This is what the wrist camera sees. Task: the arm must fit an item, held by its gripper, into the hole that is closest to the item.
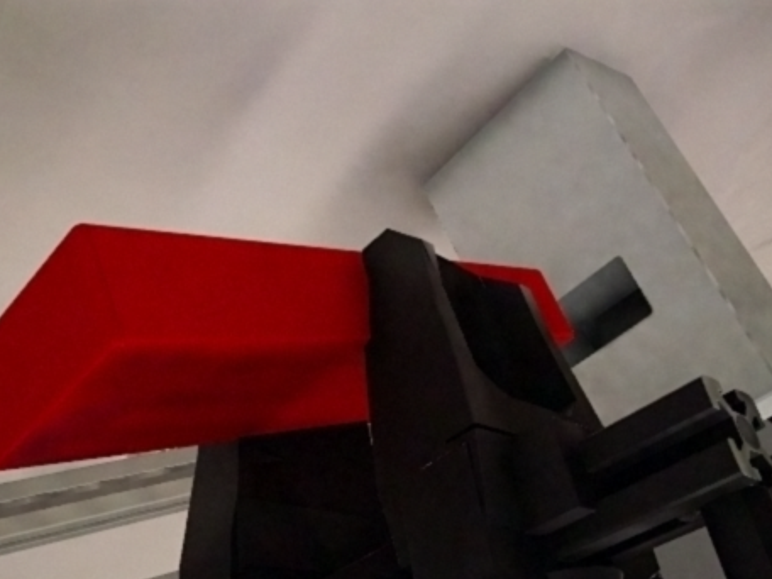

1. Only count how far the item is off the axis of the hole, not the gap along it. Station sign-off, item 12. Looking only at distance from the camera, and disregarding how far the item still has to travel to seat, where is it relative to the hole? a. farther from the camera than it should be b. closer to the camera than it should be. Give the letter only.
b
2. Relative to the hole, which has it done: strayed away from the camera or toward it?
toward
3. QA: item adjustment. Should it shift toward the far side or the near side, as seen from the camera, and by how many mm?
Far side, 9.2 mm
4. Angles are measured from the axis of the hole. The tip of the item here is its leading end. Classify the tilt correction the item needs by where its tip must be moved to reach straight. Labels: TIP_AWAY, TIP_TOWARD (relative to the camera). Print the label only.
TIP_TOWARD
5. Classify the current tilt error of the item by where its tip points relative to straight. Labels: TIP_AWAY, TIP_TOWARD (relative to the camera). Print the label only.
TIP_AWAY
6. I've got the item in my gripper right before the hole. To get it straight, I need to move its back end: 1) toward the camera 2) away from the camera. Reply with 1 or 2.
2
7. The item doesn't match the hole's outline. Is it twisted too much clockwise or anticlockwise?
clockwise
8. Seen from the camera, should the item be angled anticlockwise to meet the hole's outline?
Yes
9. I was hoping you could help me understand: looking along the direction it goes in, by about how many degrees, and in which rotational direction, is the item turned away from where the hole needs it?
2° clockwise
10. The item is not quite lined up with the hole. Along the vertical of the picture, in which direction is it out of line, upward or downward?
Downward
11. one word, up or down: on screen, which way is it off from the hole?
down
